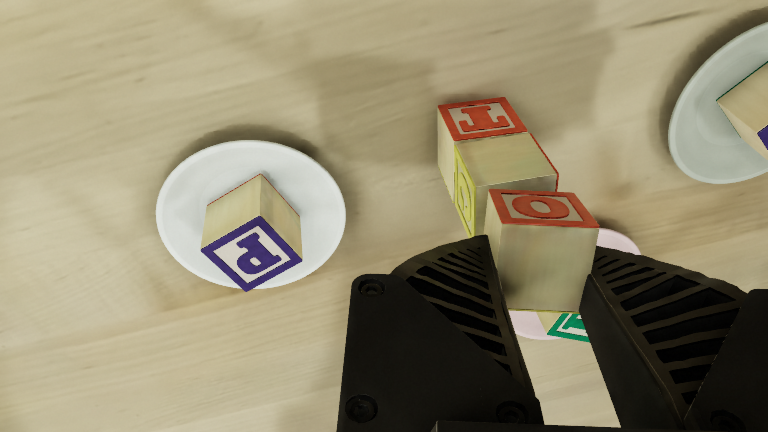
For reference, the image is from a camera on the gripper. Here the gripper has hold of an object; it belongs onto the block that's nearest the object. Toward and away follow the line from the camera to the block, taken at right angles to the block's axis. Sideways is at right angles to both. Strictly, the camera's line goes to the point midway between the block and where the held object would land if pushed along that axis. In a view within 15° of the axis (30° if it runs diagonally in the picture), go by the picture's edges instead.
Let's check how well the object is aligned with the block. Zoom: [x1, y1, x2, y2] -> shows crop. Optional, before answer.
[430, 150, 630, 350]
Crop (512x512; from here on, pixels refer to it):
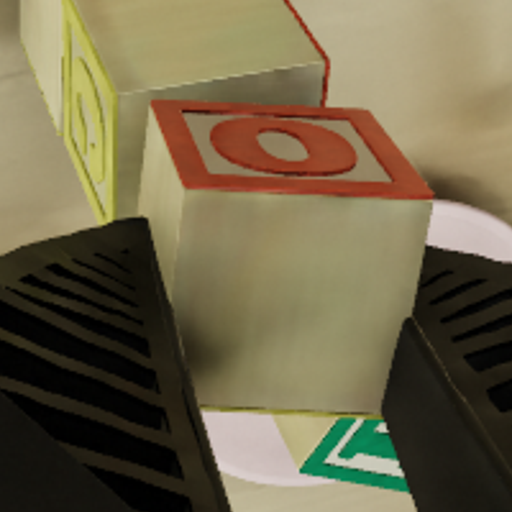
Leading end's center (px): (244, 207)
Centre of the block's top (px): (218, 162)
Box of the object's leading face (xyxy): [126, 98, 368, 310]
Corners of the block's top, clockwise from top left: (115, 96), (330, 61), (312, 223), (114, 256)
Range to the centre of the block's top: 21.9 cm
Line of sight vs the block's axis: 42.5 degrees
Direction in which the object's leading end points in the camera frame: [0.03, -0.38, 0.92]
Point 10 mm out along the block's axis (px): (242, 207)
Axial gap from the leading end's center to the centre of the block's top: 0.81 cm
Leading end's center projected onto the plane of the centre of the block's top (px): (225, 171)
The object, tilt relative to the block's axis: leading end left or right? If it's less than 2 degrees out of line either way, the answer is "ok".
ok
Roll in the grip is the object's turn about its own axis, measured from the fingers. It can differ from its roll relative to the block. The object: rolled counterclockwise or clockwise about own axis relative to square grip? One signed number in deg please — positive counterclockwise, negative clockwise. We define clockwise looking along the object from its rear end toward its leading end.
-0.3
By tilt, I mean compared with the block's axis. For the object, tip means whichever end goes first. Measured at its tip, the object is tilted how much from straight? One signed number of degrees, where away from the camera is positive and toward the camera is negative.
+18.0°
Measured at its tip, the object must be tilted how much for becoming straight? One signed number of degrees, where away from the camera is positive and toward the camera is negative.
-18.0°
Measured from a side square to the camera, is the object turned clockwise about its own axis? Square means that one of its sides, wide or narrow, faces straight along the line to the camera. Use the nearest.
Yes
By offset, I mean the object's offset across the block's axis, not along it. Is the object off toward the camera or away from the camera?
away from the camera
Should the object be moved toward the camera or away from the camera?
toward the camera
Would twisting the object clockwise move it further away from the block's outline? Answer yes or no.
Yes
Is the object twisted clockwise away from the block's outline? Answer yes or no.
Yes
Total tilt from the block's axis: 18.0 degrees
